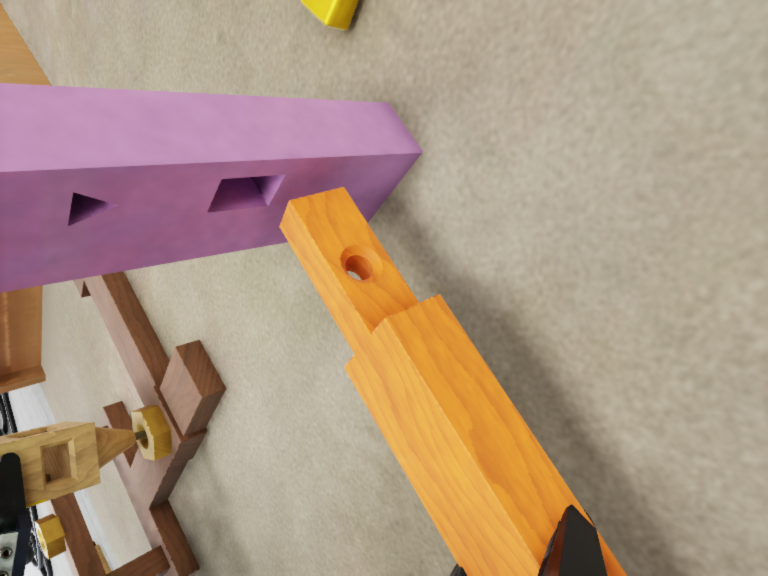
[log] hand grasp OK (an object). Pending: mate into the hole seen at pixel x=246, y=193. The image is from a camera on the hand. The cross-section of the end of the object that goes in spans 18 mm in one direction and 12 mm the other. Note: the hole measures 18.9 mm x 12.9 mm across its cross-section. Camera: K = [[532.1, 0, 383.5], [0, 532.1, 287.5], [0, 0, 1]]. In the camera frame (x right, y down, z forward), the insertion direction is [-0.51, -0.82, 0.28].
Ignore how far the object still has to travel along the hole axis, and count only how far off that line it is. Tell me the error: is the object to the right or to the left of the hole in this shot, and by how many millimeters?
To the right, 13.3 millimeters
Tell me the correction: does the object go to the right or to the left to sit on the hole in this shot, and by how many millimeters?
To the left, 13.3 millimeters
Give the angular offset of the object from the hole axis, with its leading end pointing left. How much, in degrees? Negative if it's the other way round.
+0.5
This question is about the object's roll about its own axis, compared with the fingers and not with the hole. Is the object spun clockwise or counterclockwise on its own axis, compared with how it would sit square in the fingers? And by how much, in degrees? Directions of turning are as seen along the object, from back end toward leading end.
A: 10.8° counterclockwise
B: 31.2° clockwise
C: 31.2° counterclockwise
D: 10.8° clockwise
A
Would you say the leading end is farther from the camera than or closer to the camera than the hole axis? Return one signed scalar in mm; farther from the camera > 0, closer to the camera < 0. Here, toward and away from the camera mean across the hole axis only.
+10.4
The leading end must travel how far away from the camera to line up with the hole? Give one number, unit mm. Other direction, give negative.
-10.4
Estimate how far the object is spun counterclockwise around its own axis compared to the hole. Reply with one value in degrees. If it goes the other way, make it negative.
+10.4
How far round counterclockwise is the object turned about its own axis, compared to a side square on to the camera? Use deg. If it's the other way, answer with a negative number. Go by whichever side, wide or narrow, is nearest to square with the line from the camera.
-33.1
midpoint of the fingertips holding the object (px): (529, 524)
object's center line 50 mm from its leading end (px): (405, 357)
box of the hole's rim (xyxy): [206, 174, 285, 212]
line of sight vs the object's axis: 63.1°
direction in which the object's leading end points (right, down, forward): [-0.52, -0.81, 0.27]
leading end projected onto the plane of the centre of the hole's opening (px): (299, 186)
